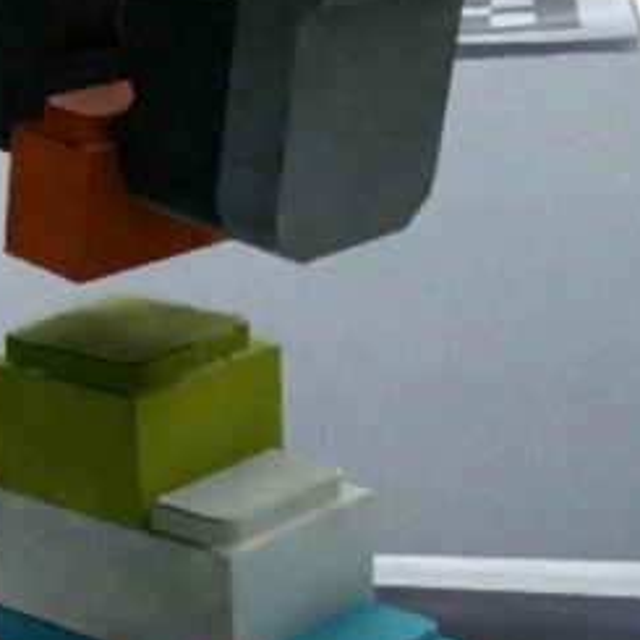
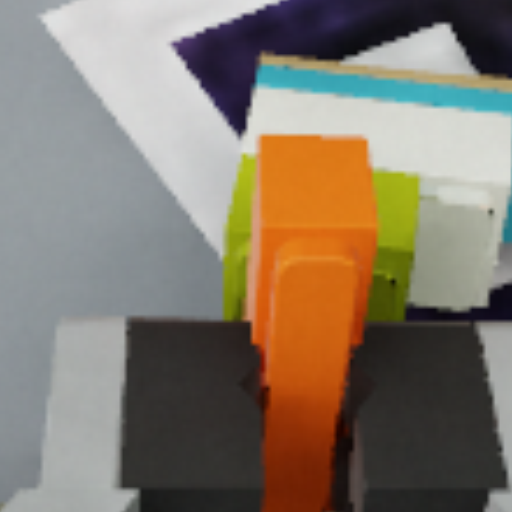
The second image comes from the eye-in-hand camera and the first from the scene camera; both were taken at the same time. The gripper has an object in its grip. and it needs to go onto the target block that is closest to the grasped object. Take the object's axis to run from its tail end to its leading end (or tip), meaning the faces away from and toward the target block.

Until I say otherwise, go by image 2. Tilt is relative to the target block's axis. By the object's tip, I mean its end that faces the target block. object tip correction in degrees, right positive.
9
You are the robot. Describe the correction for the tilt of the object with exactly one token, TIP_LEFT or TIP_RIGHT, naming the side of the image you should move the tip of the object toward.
TIP_RIGHT
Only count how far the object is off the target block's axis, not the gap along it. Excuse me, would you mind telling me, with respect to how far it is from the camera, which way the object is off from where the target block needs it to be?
Too near the camera
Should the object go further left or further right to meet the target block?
right
